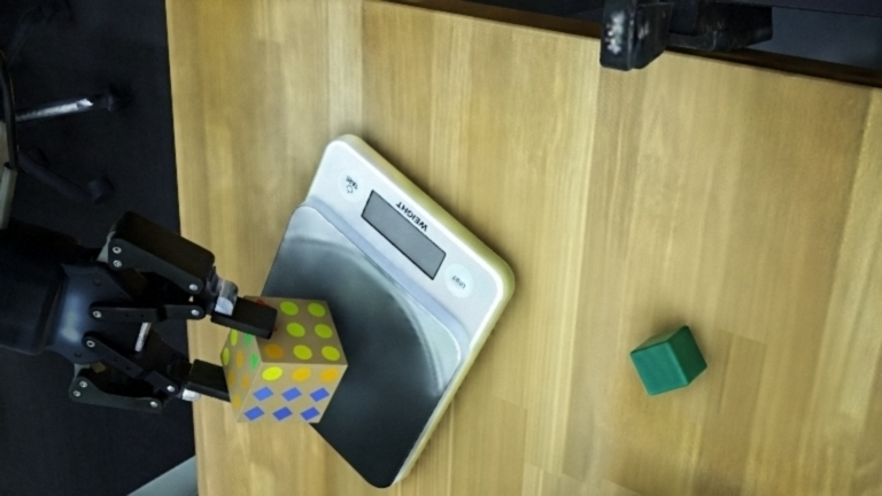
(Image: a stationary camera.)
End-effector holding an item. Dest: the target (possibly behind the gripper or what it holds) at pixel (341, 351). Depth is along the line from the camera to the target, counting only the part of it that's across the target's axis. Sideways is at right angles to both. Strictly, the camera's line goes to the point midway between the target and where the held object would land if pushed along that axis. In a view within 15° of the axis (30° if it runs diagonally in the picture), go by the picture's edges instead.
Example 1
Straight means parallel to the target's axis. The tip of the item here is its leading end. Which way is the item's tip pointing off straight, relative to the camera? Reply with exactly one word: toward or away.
toward

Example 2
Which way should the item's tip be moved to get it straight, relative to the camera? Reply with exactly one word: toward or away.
away

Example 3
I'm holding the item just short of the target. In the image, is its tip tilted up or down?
Down

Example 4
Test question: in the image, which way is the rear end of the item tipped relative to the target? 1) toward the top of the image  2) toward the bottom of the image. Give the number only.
1

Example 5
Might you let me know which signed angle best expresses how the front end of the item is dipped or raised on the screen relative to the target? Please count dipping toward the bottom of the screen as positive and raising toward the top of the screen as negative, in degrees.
+28°
